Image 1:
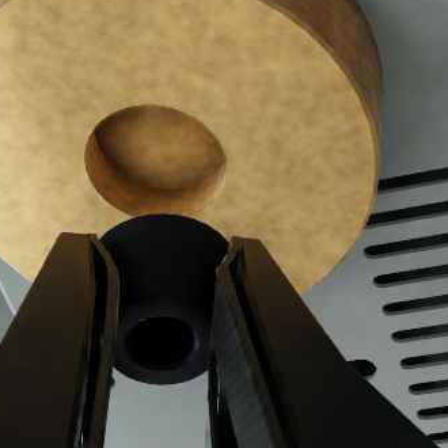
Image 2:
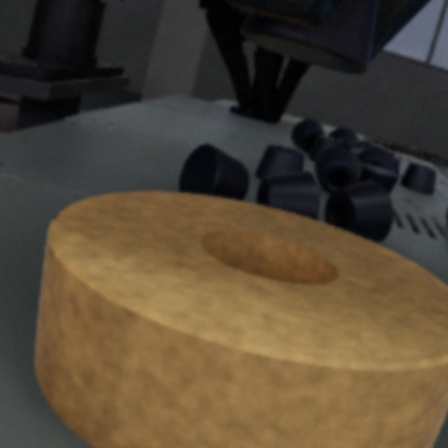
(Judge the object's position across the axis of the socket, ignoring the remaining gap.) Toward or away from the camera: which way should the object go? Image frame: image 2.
Toward the camera

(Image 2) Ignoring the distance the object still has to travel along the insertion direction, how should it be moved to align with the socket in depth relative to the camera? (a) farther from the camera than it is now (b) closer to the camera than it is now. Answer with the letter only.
b

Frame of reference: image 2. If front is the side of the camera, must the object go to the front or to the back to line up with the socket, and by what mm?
To the front, 6.3 mm.

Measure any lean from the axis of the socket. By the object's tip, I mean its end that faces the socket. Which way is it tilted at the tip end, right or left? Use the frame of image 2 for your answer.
left

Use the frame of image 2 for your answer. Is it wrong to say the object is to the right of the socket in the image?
Yes

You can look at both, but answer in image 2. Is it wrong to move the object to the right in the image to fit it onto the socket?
No

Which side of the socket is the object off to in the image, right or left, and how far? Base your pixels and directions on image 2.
Left, 2.8 mm

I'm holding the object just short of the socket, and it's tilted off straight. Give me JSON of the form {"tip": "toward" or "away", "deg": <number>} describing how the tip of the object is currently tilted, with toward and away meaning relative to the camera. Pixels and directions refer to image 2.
{"tip": "toward", "deg": 6.5}

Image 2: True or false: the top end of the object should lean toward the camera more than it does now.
True
